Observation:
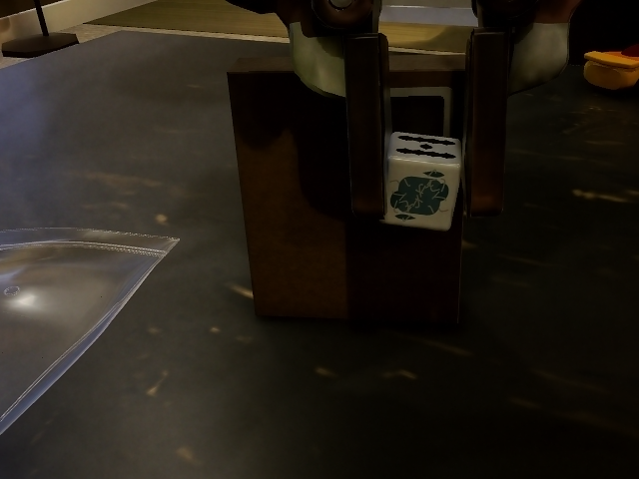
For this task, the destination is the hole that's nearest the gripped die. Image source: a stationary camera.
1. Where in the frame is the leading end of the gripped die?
[420, 166]
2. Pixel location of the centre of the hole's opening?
[405, 133]
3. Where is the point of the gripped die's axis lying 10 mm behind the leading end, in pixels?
[420, 184]
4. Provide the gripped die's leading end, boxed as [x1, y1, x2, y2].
[382, 128, 462, 203]
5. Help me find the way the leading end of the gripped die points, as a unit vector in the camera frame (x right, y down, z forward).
[0.14, -0.48, 0.86]
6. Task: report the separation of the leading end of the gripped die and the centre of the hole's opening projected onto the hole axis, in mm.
9.9
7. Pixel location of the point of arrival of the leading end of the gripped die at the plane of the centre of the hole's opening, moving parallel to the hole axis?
[421, 150]
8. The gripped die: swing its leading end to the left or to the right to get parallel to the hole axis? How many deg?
0°
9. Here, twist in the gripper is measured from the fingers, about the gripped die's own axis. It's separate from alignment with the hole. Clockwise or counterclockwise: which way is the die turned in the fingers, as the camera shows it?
clockwise
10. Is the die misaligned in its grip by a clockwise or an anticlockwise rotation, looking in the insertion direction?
Clockwise
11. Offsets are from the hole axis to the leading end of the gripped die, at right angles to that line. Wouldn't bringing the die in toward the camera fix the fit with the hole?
Yes
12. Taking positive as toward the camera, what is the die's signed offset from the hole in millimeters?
-4.0 mm
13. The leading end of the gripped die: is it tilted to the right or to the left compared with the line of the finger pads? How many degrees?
1° left
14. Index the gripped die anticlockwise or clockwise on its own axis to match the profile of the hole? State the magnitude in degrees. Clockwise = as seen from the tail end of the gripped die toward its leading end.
8° anticlockwise
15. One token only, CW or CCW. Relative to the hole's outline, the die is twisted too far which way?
CW
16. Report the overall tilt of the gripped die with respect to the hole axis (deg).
0
